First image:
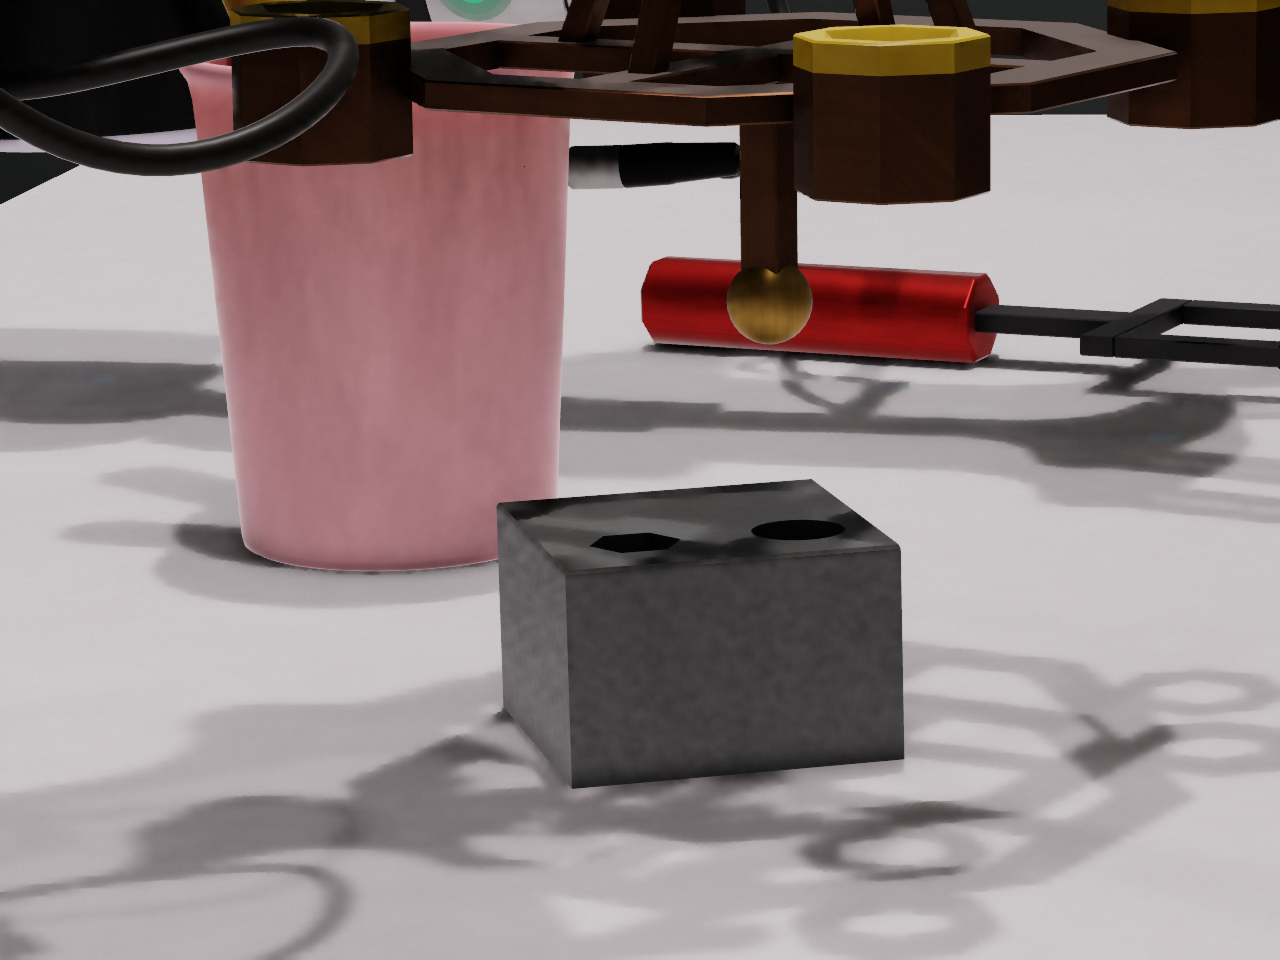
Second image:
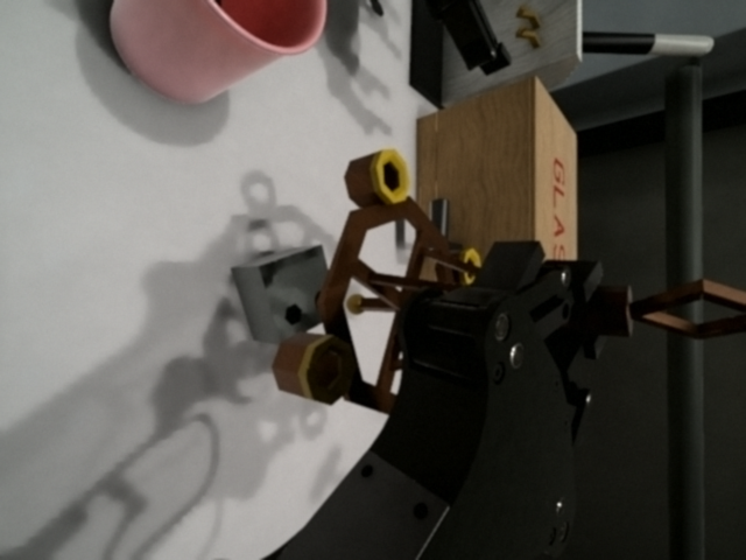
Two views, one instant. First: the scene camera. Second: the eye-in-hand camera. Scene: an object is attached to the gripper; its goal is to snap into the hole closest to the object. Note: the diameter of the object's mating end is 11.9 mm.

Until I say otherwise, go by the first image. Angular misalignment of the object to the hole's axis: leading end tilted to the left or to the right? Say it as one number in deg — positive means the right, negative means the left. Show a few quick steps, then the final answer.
Leading end at x=769, y=343
30 mm back along its center line: x=768, y=129
If it were straight, that would be at x=765, y=130
The difference has a component of 3.0 px to the right
At about 7.24 px/mm, that's 3.0 / 7.24 = 0.4 mm
Its tail end leans asin(0.4 / 30) = 1° that way, so its leading end points to the left
Final answer: -1

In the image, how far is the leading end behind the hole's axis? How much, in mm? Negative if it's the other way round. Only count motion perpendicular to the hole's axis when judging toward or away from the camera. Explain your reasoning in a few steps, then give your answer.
The first image: leading end at x=769, y=343, hole at x=798, y=529
The second image: leading end at x=349, y=304, hole at x=322, y=300
Let g be the gap along the axis, d the offset away from the first image's camera, and s the offset to the right in the first image
s ≈ -3.4 mm
In the first image it looks 26.0 mm out along the axis: 0.98 g + 0.22 d = 26.0
In the second image it looks 1.6 mm across the axis (down is positive): -0.99 d - 0.15 s = 1.6
Solving: g = 26.8 mm, d = -1.1 mm
Final answer: -1.1

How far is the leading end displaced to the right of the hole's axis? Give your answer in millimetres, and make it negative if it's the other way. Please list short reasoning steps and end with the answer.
Leading end at x=769, y=343, hole at x=798, y=529
Gap along the axis ≈ 26.9 mm
Pushed straight in, it lands at x=774, y=532
Its miss has a component of 23.9 px to the left
Scale that way ≈ 7.11 px/mm
Offset = 23.9 / 7.11 = 3.4 mm
Final answer: -3.4
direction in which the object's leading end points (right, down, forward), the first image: [0.01, 0.98, 0.19]
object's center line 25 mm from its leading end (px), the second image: x=383, y=304
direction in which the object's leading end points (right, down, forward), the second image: [-0.76, 0.03, 0.65]
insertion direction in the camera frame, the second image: [-0.75, 0.01, 0.66]
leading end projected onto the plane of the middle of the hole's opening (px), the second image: x=318, y=302

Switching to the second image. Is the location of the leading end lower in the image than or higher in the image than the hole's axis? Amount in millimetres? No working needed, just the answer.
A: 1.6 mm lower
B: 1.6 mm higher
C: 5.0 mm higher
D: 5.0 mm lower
A

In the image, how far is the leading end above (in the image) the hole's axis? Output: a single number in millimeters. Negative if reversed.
-1.6
